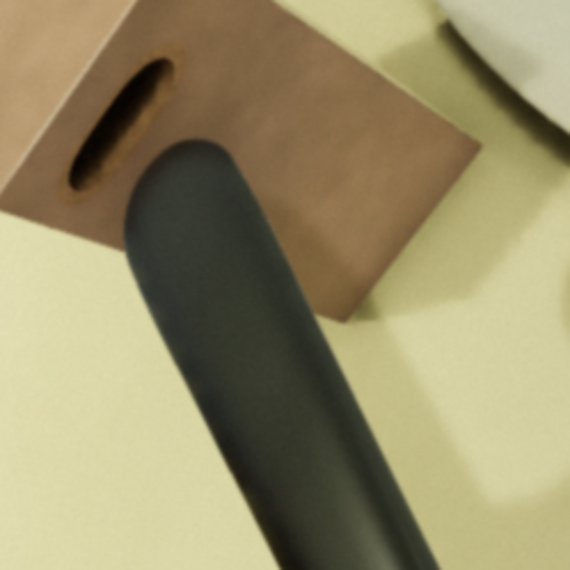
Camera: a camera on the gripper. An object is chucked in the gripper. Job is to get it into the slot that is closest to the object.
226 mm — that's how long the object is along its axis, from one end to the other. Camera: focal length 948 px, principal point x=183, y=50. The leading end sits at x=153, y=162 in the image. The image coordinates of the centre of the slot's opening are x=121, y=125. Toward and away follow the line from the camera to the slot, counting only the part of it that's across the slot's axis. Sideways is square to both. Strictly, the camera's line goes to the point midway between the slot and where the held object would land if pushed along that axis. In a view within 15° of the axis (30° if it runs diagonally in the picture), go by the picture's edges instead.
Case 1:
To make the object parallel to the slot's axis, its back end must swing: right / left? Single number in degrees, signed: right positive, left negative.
+9
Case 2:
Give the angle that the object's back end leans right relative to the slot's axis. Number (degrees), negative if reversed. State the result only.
-9
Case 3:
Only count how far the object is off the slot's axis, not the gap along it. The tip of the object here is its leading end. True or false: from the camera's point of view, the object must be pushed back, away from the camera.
True
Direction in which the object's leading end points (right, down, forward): [-0.35, -0.53, 0.77]
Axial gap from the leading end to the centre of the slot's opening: 11.8 mm
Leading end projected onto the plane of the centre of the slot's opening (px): x=116, y=118
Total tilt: 9°
